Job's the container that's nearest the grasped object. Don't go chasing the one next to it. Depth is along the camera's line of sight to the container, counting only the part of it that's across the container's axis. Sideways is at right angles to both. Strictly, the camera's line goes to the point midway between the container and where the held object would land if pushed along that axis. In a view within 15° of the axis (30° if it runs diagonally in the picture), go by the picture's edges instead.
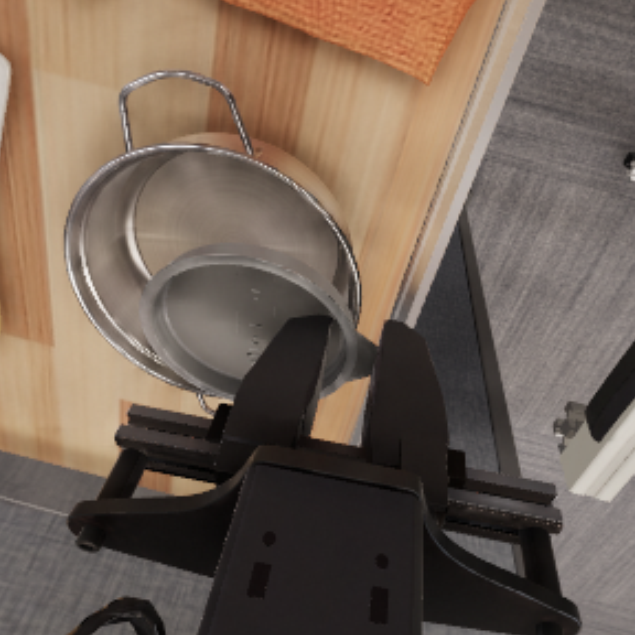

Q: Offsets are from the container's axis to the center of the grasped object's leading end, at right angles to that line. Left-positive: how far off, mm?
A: -16.5 mm
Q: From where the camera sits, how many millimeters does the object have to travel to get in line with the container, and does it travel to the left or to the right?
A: 16.5 mm, to the left
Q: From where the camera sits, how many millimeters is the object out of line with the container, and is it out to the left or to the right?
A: 16.5 mm, to the right
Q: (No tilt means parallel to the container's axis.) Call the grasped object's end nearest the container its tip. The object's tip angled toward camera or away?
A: toward
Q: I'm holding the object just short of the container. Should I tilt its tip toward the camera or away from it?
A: Away from the camera.
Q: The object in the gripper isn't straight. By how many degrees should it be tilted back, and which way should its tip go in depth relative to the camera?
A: 8°, tip away from the camera
